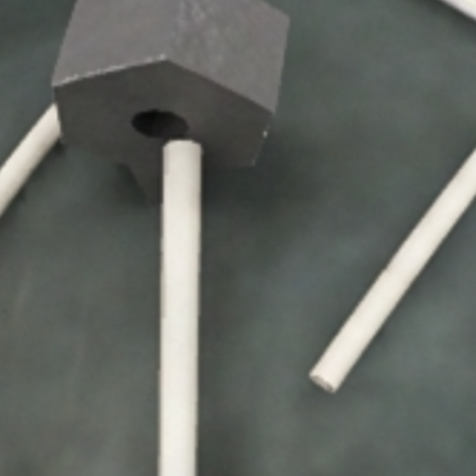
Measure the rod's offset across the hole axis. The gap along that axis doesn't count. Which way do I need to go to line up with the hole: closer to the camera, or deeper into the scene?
Closer to the camera.
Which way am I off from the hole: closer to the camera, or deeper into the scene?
Deeper into the scene.
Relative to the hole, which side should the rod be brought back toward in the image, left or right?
Left
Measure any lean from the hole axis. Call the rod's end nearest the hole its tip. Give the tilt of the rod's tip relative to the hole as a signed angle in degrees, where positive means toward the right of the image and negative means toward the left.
-8°
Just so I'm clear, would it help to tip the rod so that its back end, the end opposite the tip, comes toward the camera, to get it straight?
Yes
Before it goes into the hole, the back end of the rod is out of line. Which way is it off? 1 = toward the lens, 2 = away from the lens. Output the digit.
2
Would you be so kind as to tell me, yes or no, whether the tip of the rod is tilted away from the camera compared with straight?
No
